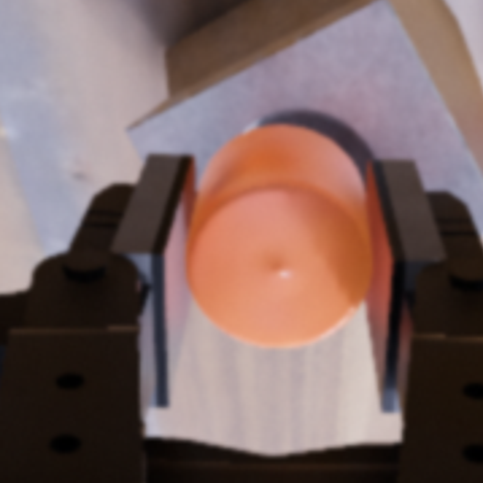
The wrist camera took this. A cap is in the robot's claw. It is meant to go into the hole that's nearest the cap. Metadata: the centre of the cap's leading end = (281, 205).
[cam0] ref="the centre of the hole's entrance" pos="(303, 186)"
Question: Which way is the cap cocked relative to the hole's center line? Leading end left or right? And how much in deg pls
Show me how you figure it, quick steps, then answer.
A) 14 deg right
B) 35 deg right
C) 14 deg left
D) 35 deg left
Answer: Leading end at (281, 205)
20 mm back along its center line: (278, 256)
If it were straight, that would be at (243, 254)
The difference has a component of 34.0 px right
At about 6.74 px/mm, that's 34.0 / 6.74 = 5.0 mm
Its tail end leans asin(5.0 / 20) = 14° that way, so its leading end points left
Answer: C

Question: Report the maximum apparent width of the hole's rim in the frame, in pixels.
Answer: 161 px

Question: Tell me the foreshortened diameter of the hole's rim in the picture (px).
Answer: 145 px

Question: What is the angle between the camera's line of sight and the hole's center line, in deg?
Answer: 25 deg

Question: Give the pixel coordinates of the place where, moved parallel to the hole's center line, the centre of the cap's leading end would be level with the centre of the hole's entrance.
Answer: (303, 175)
